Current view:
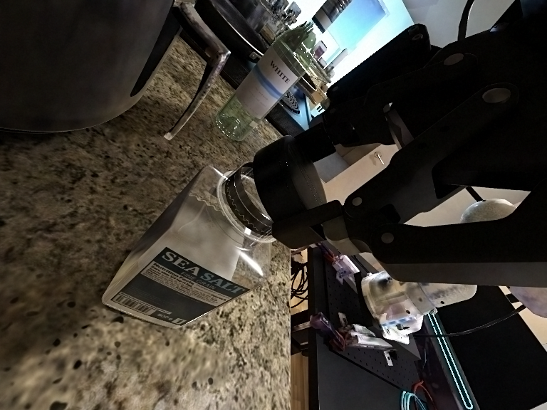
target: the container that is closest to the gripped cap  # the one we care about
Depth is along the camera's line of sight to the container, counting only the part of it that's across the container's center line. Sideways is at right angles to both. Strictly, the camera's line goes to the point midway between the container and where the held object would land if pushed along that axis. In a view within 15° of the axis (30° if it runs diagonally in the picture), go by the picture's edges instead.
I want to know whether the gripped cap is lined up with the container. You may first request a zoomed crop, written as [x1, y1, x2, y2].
[160, 130, 310, 280]
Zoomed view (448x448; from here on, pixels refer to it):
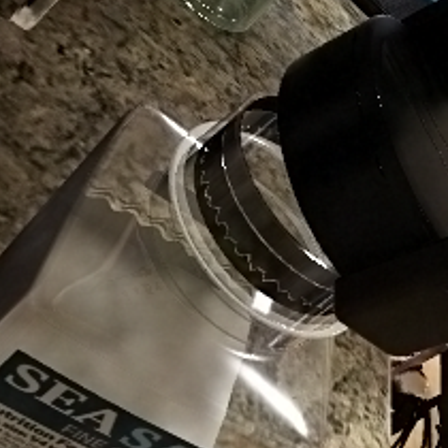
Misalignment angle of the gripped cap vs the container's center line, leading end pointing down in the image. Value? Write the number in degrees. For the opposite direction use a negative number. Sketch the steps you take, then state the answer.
Leading end at [359, 182]
10 mm back along its center line: [401, 164]
If it were straight, that would be at [394, 154]
The difference has a component of 12.0 px down in the image
At about 5.1 px/mm, that's 12.0 / 5.1 = 2.4 mm
Its back end leans asin(2.4 / 10) = 14° that way, so its leading end points up in the image
Answer: -14
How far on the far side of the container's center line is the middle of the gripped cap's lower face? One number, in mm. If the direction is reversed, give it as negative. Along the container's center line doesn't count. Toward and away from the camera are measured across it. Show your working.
Leading end at [359, 182], container at [327, 183]
Gap along the axis ≈ 7.3 mm
Pushed straight on, it lands at [334, 201]
Its miss has a component of 5.7 px closer to the camera
Scale that way ≈ 2.33 px/mm
Offset = 5.7 / 2.33 = 2.4 mm
Answer: -2.4
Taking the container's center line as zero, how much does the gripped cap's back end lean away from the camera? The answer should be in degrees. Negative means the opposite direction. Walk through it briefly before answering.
If it were straight, the gripped cap would be seen about 63° from end-on
It's seen about 66° from end-on
Its back end leans 66 - 63 = 3° farther from the camera, so its leading end points closer to the camera
Answer: 3
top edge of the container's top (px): [254, 92]
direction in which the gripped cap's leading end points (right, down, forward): [-0.83, 0.34, 0.45]
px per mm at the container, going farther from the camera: 2.3
